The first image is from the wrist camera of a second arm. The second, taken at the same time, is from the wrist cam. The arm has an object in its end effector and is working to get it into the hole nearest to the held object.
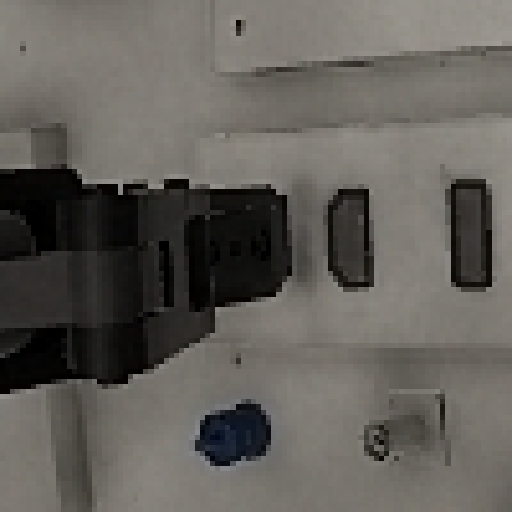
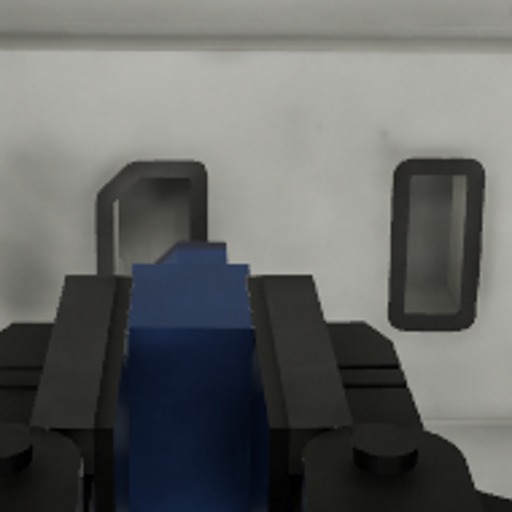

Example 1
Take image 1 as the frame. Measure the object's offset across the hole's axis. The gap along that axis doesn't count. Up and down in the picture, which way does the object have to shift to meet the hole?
Down
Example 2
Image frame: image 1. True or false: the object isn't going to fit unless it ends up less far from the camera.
False
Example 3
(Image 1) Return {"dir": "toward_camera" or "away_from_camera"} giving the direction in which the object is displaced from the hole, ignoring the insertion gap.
{"dir": "toward_camera"}
